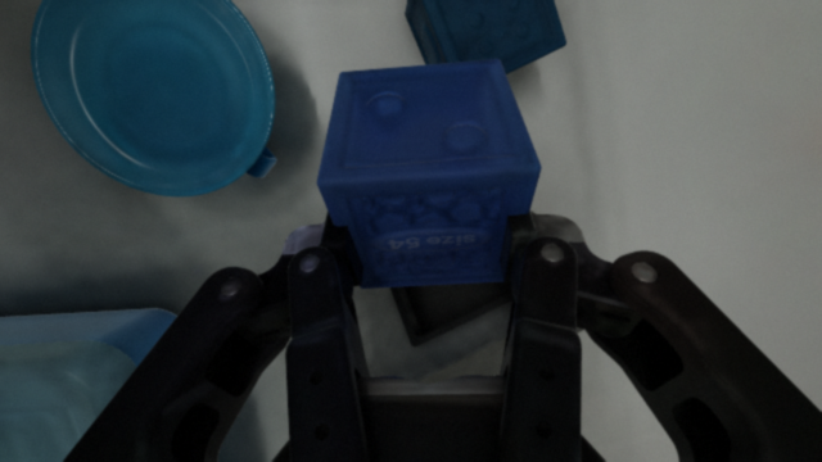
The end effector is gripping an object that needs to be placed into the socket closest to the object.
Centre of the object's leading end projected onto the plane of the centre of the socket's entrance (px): x=441, y=252
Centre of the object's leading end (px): x=429, y=228
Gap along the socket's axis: 18.1 mm
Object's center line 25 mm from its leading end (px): x=427, y=182
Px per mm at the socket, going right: 2.3
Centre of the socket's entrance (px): x=451, y=255
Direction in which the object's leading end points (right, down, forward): [0.08, 0.62, 0.78]

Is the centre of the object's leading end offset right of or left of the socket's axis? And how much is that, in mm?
Left, 3.7 mm

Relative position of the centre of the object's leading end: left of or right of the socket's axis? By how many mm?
Left, 3.7 mm

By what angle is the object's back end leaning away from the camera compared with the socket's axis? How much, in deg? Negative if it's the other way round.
-4

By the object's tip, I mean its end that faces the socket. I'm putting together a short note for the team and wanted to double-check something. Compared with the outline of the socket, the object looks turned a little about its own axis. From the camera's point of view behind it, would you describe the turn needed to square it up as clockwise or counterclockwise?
Counterclockwise

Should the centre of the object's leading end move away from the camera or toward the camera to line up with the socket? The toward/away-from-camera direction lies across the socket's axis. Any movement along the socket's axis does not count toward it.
Toward

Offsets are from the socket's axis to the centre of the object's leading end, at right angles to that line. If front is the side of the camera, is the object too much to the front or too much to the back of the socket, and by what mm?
Too much to the back, 3.7 mm.
